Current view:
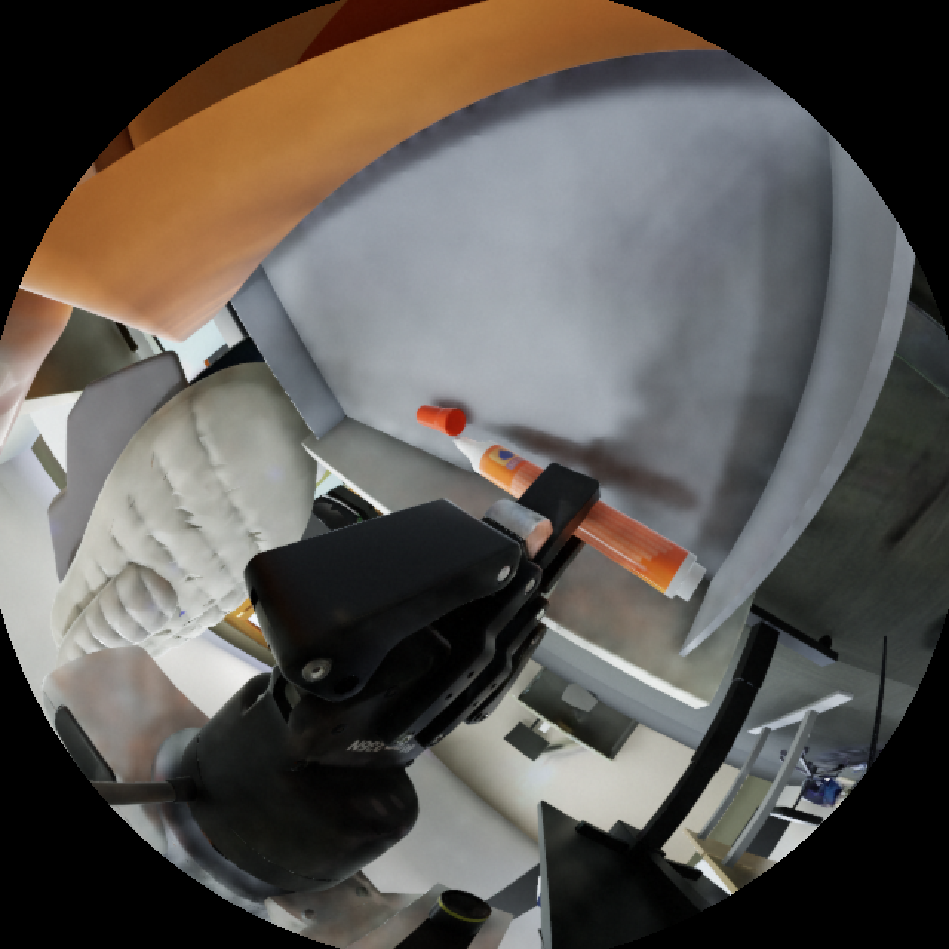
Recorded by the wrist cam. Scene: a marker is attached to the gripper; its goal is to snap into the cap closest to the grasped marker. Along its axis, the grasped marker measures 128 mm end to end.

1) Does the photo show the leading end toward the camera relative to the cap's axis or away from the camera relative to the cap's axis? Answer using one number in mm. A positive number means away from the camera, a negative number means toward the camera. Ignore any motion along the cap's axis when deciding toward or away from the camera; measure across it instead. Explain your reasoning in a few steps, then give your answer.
Leading end at [455, 439], cap at [455, 422]
Gap along the axis ≈ 0.9 mm
Pushed straight in, it lands at [453, 438]
Its miss has a component of 2.8 px away from the camera
Scale that way ≈ 1.44 px/mm
Offset = 2.8 / 1.44 = 1.9 mm
So: +1.9

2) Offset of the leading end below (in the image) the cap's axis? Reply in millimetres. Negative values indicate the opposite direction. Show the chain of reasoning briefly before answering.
Leading end at [455, 439], cap at [455, 422]
Gap along the axis ≈ 0.9 mm
Pushed straight in, it lands at [453, 438]
Its miss has a component of 16.0 px down in the image
Scale that way ≈ 1.97 px/mm
Offset = 16.0 / 1.97 = 8.1 mm
So: +8.1

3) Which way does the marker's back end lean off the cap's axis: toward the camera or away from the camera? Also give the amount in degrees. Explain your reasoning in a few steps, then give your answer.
Leading end at [455, 439]
50 mm back along its center line: [527, 481]
If it were straight, that would be at [535, 464]
The difference has a component of 1.5 px toward the camera
At about 1.3 px/mm, that's 1.5 / 1.3 = 1.2 mm
Its back end leans asin(1.2 / 50) = 1° that way, so its leading end points away from the camera
So: Toward, 1°

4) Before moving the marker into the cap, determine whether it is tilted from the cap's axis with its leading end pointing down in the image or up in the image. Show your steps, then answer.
Leading end at [455, 439]
50 mm back along its center line: [527, 481]
If it were straight, that would be at [535, 464]
The difference has a component of 18.5 px down in the image
At about 2.42 px/mm, that's 18.5 / 2.42 = 7.6 mm
Its back end leans asin(7.6 / 50) = 9° that way, so its leading end points up in the image
So: Up

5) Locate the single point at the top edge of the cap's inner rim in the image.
[459, 410]

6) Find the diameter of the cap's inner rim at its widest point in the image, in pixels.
25 px

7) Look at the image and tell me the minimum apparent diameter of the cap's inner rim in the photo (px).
18 px

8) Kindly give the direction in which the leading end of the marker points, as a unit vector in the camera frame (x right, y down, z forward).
[-0.63, -0.42, 0.65]
